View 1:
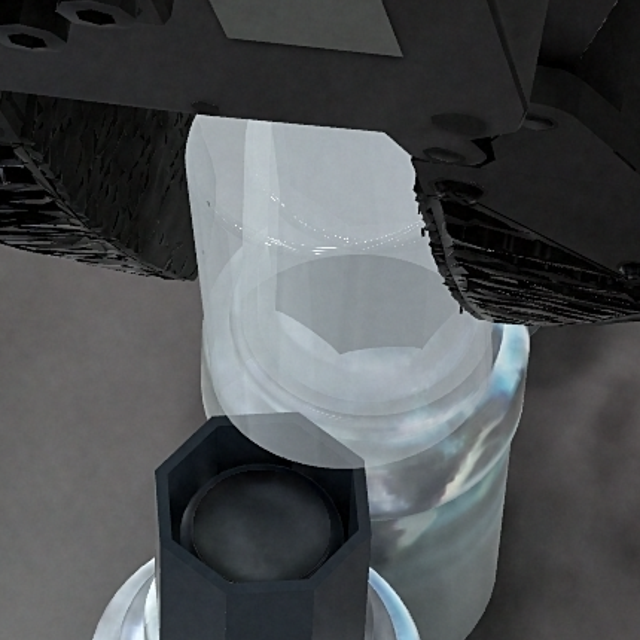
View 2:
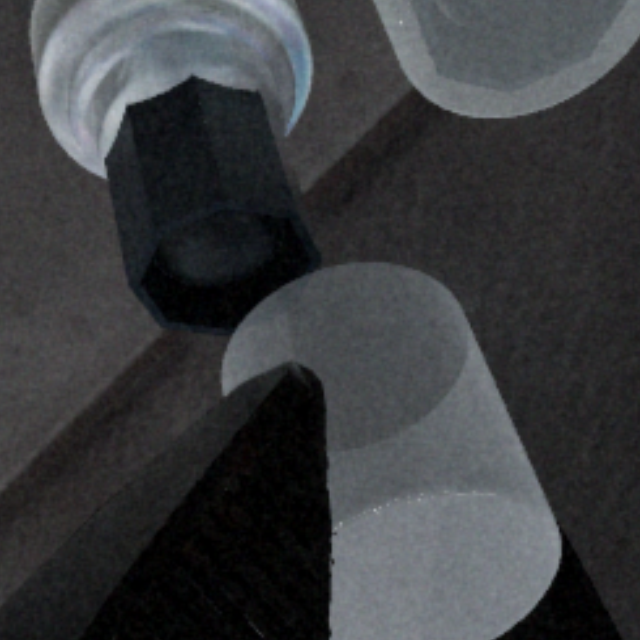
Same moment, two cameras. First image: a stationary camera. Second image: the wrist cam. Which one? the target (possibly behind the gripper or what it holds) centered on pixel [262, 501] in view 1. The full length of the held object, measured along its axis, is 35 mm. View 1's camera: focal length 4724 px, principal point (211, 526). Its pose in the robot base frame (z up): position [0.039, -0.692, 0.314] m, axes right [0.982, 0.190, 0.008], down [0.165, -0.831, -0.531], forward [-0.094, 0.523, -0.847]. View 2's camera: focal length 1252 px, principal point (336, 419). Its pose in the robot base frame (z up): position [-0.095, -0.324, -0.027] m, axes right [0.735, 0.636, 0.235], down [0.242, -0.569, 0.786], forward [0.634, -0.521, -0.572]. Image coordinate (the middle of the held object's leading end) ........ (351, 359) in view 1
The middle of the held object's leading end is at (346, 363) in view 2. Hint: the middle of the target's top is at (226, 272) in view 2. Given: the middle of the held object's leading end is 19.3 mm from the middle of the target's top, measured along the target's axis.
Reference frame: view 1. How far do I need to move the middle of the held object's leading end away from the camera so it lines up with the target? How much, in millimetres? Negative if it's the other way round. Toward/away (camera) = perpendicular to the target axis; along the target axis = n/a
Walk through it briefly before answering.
View 1: leading end at (351, 359), target at (262, 501)
View 2: leading end at (346, 363), target at (226, 272)
Let g be the gap along the axis, d the offset away from view 1's camera, and s the offset to the right in view 1
s ≈ 9.2 mm
In view 1 it looks 16.1 mm out along the axis: 0.54 g + 0.84 d - 0.01 s = 16.1
In view 2 it looks 14.4 mm out along the axis: 0.74 g - 0.53 d + 0.42 s = 14.4
Solving: g = 19.2 mm, d = 6.9 mm
Answer: -6.9
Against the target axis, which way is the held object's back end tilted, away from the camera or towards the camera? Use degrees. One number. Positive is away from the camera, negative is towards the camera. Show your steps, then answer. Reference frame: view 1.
Leading end at (351, 359)
30 mm back along its center line: (335, 175)
If it were straight, that would be at (360, 200)
The difference has a component of 25.1 px away from the camera
At about 7.64 px/mm, that's 25.1 / 7.64 = 3.3 mm
Its back end leans asin(3.3 / 30) = 6° that way, so its leading end points towards the camera
Answer: 6
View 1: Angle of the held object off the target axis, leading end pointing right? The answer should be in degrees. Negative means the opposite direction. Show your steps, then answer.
Leading end at (351, 359)
30 mm back along its center line: (335, 175)
If it were straight, that would be at (360, 200)
The difference has a component of 26.5 px left
At about 9.45 px/mm, that's 26.5 / 9.45 = 2.8 mm
Its back end leans asin(2.8 / 30) = 5° that way, so its leading end points right
Answer: 5
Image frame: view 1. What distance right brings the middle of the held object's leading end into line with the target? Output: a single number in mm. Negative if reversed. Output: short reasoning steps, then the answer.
Leading end at (351, 359), target at (262, 501)
Gap along the axis ≈ 19.3 mm
Pushed straight on, it lands at (345, 454)
Its miss has a component of 80.7 px right
Scale that way ≈ 8.76 px/mm
Offset = 80.7 / 8.76 = 9.2 mm
Answer: -9.2
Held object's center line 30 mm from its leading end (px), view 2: (408, 551)
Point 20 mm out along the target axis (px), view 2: (256, 389)
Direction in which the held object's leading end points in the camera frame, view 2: [-0.21, -0.70, 0.68]
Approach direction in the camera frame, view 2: [-0.23, -0.79, 0.57]
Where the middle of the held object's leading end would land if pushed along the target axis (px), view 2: (311, 252)
